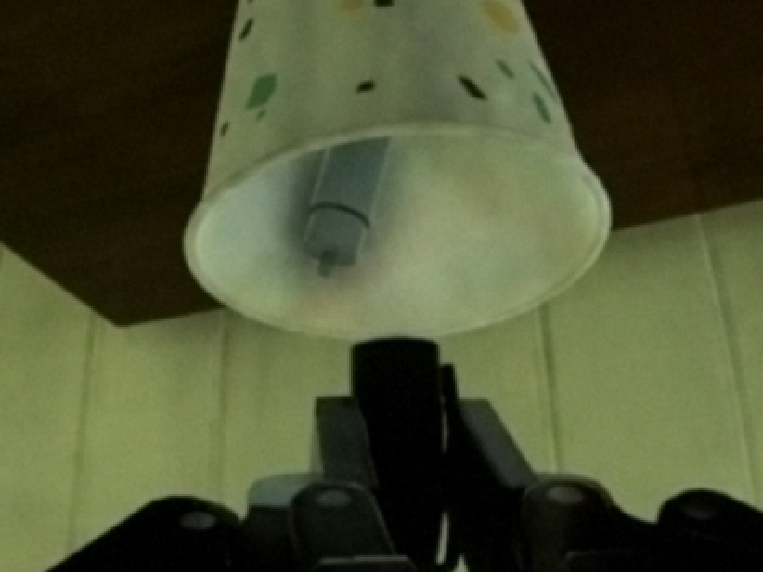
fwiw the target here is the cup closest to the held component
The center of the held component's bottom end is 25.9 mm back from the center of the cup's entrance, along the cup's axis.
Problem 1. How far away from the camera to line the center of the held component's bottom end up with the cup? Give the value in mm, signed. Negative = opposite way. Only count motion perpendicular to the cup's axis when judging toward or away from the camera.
9.4
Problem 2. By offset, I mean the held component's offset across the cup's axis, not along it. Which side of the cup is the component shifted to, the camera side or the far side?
The camera side, 9.4 mm.
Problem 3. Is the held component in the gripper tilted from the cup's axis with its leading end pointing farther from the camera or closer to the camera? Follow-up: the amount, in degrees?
8° closer
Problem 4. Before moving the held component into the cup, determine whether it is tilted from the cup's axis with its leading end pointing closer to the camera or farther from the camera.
Closer
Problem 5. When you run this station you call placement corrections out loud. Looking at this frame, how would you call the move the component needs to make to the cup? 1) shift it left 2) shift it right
2
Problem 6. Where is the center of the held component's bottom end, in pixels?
x=394, y=349
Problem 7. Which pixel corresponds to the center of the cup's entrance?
x=397, y=253
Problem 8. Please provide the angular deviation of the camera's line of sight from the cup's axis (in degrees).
61
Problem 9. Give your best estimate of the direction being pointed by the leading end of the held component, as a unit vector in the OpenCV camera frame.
[0.02, -0.93, 0.37]
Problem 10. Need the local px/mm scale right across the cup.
4.8
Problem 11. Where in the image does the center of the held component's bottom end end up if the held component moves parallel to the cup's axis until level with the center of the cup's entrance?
x=389, y=230
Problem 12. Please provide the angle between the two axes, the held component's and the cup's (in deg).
8
